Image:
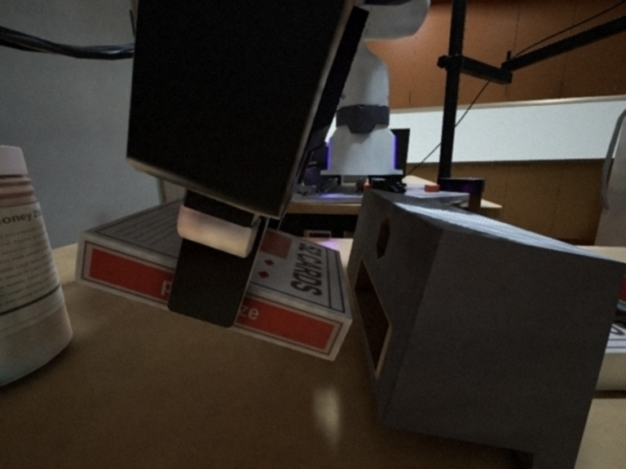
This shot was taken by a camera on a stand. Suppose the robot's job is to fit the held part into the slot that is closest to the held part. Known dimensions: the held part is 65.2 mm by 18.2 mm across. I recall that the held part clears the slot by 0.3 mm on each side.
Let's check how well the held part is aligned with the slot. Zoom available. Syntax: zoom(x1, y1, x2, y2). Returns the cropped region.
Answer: zoom(40, 89, 420, 469)
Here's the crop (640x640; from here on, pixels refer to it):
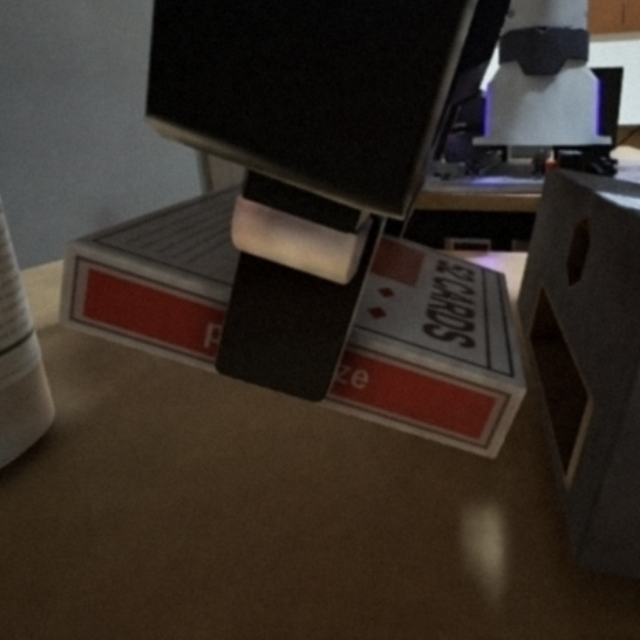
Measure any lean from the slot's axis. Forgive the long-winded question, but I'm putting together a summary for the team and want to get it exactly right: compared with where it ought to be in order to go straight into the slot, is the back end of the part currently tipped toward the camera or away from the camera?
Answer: Toward
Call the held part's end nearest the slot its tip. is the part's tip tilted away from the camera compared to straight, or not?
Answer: yes
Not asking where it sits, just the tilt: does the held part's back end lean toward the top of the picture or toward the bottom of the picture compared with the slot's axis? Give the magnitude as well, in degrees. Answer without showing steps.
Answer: 8 degrees up
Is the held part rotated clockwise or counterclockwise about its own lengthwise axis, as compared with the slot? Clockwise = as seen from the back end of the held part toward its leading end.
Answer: clockwise
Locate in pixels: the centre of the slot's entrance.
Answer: x=550, y=358
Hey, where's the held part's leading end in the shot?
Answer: x=501, y=345
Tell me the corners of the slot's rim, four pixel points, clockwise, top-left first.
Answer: x=542, y=284, x=588, y=396, x=565, y=478, x=529, y=336
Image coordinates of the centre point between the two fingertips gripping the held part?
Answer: x=326, y=320
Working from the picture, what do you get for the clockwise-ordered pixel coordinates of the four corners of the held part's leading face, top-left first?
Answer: x=505, y=272, x=528, y=389, x=495, y=461, x=486, y=320
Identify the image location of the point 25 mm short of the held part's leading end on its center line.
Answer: x=412, y=316
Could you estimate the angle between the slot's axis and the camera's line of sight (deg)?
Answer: 77
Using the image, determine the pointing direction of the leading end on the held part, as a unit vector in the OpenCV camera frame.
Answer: [0.94, 0.32, 0.07]
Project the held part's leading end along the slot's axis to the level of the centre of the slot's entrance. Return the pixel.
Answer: x=549, y=354
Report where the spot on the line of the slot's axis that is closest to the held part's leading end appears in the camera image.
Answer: x=502, y=349
